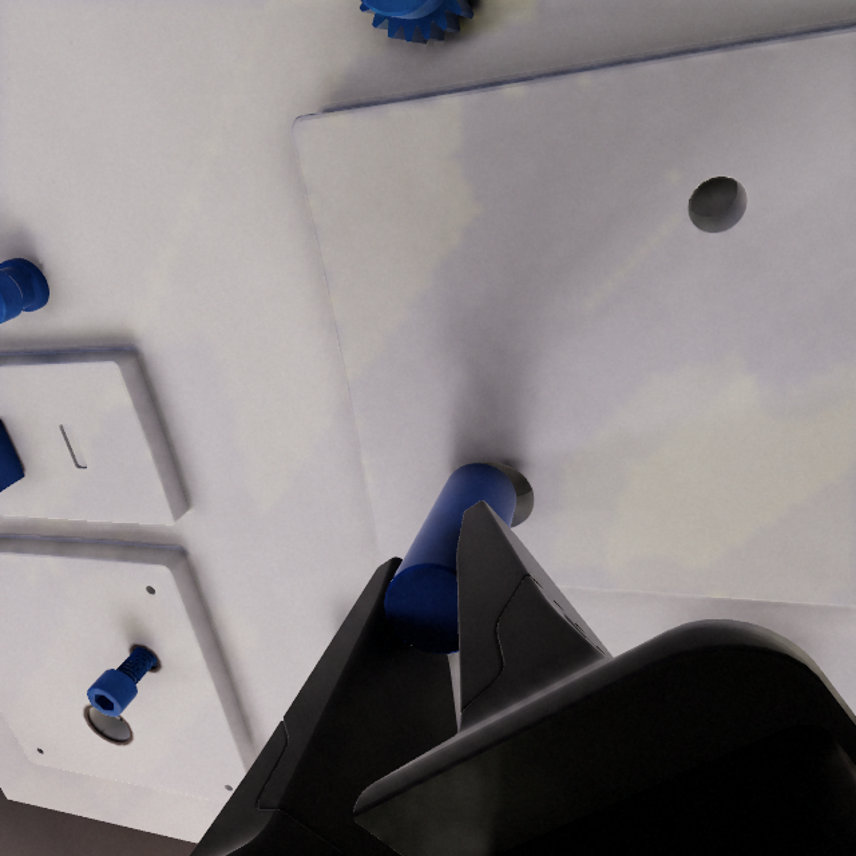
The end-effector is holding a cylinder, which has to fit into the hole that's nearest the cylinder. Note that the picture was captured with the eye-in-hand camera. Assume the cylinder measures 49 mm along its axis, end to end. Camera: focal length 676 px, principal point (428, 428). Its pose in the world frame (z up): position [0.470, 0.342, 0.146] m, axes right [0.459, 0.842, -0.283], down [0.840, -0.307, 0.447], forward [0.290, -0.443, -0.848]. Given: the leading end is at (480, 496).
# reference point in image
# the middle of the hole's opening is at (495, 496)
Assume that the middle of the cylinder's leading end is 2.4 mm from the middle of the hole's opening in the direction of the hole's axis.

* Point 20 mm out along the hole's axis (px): (474, 550)
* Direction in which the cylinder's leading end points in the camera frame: [0.22, -0.26, 0.94]
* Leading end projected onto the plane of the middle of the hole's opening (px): (482, 490)

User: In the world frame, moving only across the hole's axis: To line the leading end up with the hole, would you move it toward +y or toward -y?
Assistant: +y

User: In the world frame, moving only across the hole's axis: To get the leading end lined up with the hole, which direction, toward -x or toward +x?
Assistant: +x

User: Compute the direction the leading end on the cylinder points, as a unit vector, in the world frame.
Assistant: [0.15, -0.16, -0.98]

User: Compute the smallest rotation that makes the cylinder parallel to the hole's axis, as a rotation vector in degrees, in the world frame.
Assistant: [9, 9, 0]

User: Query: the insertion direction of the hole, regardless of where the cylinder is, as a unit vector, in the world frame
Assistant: [0.00, 0.00, -1.00]

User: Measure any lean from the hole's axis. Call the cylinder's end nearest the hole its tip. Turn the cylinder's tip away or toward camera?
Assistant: toward

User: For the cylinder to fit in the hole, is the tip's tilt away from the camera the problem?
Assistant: Yes

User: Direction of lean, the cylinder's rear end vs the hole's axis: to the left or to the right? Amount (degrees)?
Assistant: 0°
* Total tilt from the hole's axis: 13°
